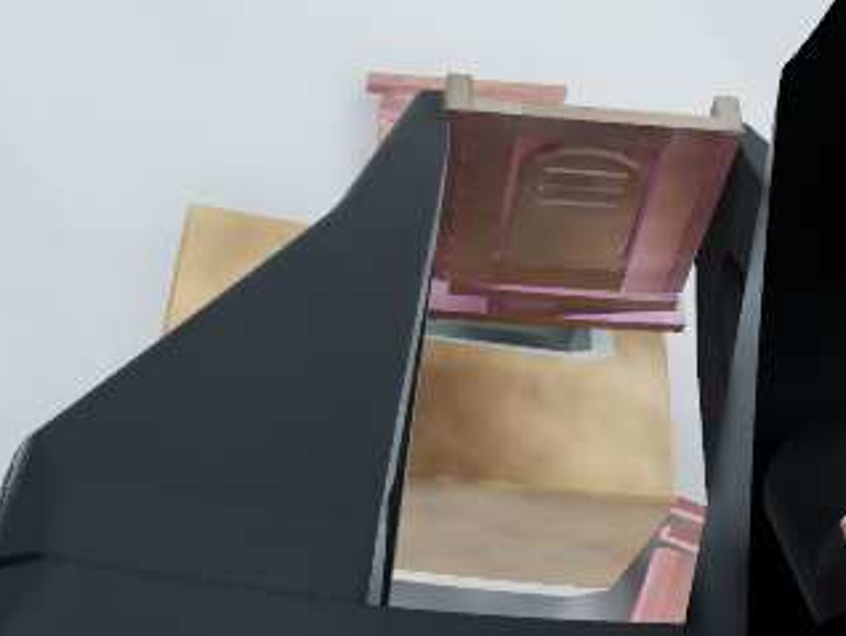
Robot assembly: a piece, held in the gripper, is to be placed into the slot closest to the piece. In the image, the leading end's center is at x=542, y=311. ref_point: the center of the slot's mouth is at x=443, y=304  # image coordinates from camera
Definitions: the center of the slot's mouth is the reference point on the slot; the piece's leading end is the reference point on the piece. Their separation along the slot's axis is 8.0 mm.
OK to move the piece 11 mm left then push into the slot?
Not yet. Swing the piece's back end 5 degrees right, pivoting on its leading end. Then make that move, and slide it straight in.

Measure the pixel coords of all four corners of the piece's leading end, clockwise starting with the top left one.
x=400, y=286, x=679, y=304, x=682, y=333, x=399, y=316

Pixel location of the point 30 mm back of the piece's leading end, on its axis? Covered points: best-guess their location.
x=586, y=144

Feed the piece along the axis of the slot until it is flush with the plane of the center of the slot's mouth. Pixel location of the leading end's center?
x=527, y=345

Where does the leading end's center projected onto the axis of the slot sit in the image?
x=454, y=268
